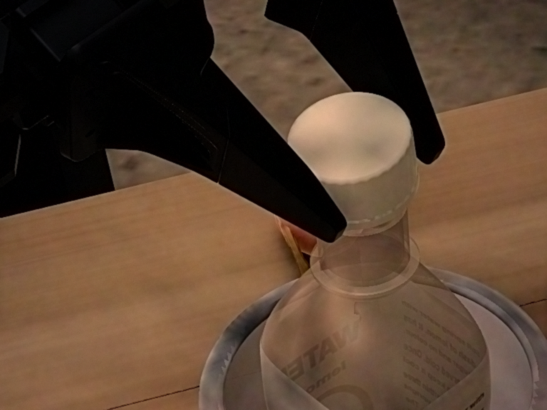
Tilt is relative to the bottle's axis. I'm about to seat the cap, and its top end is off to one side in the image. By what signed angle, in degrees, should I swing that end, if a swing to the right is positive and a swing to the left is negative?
4°

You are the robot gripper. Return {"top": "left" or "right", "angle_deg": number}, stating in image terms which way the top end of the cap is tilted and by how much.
{"top": "left", "angle_deg": 4}

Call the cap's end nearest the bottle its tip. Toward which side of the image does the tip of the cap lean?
Right

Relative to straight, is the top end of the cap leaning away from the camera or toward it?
It leans 9 degrees toward the camera.

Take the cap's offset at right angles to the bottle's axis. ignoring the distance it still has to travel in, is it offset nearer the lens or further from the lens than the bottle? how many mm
further from the lens, 4 mm

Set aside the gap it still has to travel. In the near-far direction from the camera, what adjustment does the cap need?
Move it nearer the camera.

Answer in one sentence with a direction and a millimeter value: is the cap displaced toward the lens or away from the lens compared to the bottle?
It is displaced 4 mm away from the lens.
